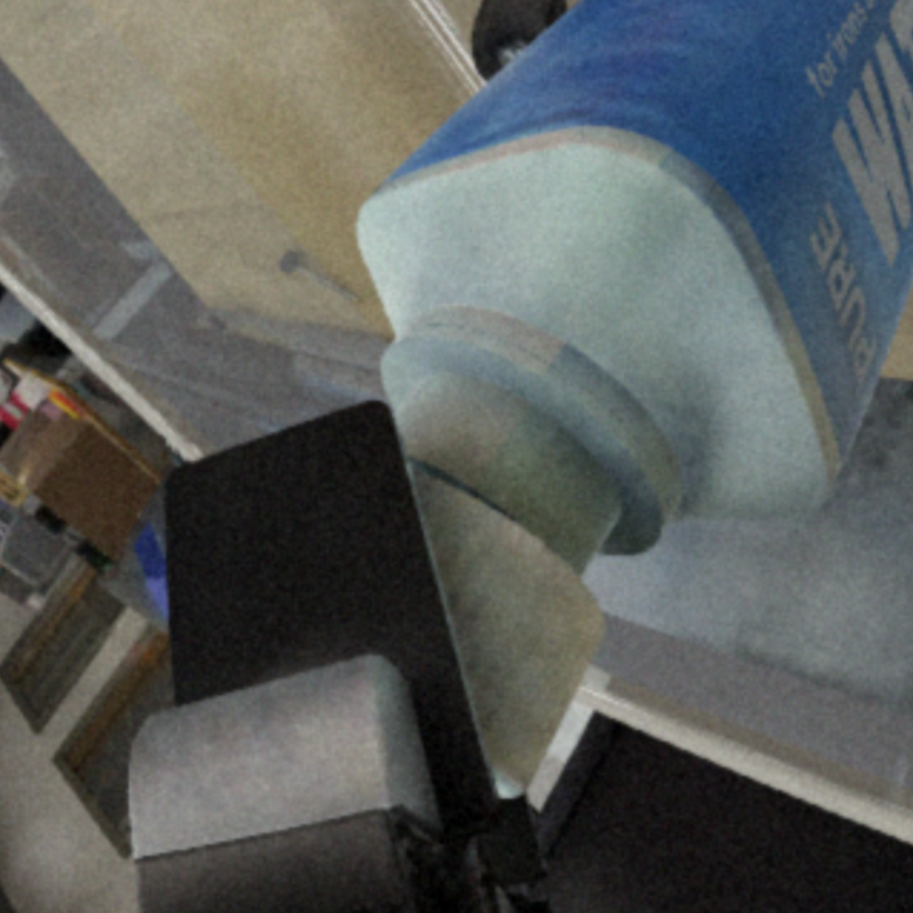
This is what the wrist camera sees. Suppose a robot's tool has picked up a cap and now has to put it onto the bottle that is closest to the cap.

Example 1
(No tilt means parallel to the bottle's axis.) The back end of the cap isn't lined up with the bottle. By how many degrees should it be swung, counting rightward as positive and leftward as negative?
-6°

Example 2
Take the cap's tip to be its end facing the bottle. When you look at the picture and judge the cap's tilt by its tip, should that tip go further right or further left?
The tip should go further right.

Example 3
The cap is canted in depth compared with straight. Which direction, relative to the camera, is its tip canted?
Away from the camera

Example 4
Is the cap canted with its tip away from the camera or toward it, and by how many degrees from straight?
Tip away from the camera, 4°

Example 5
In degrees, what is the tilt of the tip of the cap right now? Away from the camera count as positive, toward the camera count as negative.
+4°
